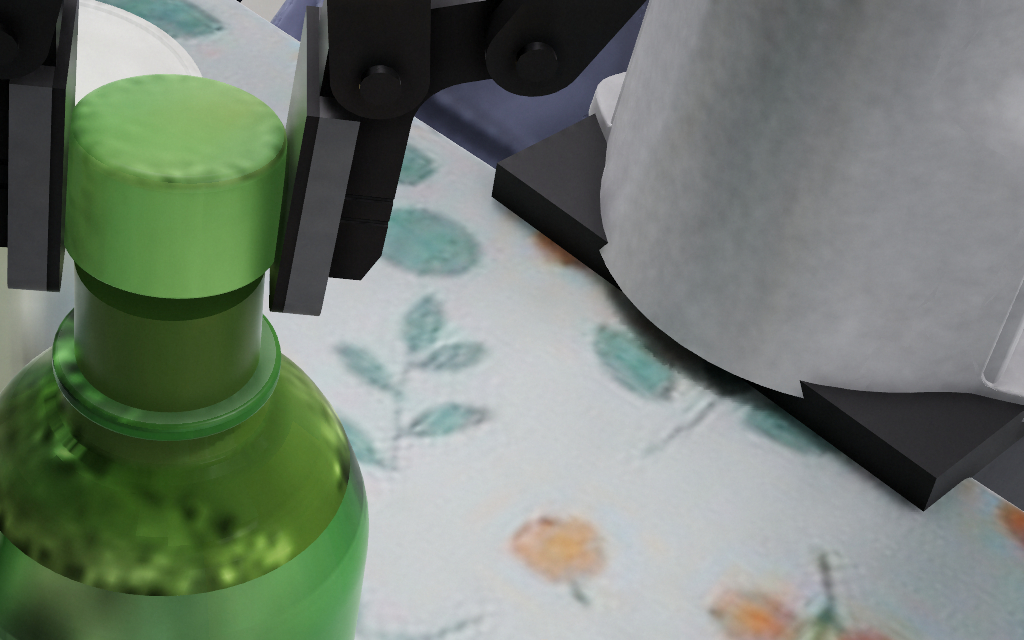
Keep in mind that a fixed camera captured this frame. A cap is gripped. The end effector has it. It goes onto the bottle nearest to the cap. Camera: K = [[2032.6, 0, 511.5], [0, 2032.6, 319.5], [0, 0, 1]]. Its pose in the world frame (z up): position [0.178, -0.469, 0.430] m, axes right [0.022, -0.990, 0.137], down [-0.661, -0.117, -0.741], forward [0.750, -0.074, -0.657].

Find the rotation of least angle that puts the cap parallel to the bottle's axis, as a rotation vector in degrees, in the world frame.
[-1, -6, 0]

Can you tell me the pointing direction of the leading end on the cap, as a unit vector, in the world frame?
[-0.11, 0.01, -0.99]

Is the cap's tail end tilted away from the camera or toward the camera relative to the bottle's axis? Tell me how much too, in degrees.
Away, 6.0°

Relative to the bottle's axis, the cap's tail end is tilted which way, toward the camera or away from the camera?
Away

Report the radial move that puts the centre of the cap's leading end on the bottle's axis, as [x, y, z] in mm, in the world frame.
[0.1, 0.0, 0.0]

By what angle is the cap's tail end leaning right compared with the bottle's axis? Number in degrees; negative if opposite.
1.4
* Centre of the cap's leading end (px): [171, 237]
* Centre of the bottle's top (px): [170, 257]
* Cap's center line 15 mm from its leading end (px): [177, 143]
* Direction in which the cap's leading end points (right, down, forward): [-0.15, 0.81, 0.57]
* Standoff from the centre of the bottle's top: 3.7 mm
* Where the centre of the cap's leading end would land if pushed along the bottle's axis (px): [170, 257]
